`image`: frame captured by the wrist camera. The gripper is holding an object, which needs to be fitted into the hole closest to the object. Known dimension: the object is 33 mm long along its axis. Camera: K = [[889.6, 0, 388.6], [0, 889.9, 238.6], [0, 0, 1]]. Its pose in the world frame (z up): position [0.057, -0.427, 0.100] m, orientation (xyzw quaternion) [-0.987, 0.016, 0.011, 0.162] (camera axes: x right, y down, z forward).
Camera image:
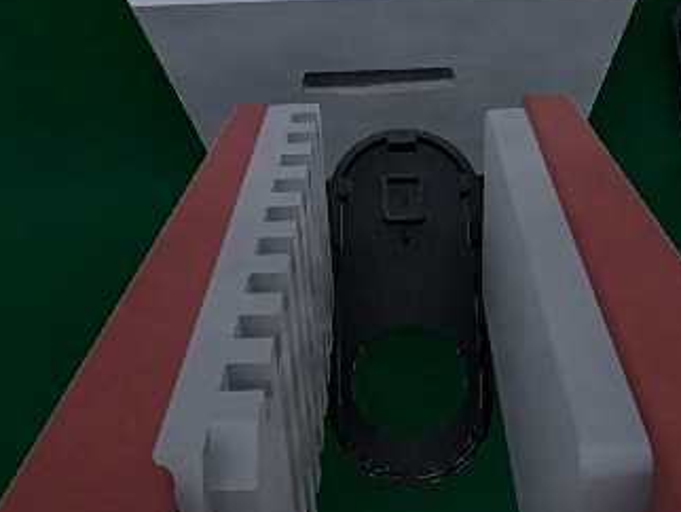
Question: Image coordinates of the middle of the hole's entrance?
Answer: [378, 82]

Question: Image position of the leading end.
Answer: [401, 128]

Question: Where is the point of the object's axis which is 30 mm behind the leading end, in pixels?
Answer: [411, 451]

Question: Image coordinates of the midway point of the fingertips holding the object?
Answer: [404, 209]

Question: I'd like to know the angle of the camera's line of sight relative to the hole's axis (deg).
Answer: 61 degrees

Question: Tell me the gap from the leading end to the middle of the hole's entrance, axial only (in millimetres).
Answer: 7 mm

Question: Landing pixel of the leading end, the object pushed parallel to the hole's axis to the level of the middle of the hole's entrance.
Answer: [399, 64]

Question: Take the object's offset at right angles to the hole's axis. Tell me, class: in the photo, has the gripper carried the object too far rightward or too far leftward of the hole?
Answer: It has carried it too far rightward.

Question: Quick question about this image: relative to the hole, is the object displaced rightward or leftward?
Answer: It's displaced rightward.

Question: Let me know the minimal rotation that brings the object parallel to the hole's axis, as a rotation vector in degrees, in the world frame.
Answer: [0, 0, 0]

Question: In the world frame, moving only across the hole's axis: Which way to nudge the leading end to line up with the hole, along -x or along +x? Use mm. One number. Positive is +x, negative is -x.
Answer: -2

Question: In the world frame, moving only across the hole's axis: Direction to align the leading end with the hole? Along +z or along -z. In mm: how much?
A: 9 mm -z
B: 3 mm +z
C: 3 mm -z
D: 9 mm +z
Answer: C

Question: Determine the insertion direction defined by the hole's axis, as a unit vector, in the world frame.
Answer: [0.00, 1.00, 0.00]

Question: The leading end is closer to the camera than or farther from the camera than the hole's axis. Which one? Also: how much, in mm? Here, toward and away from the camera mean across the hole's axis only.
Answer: closer, 3 mm

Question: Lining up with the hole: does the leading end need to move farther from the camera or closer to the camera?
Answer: farther

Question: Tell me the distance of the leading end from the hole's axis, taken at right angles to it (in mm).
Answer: 4 mm
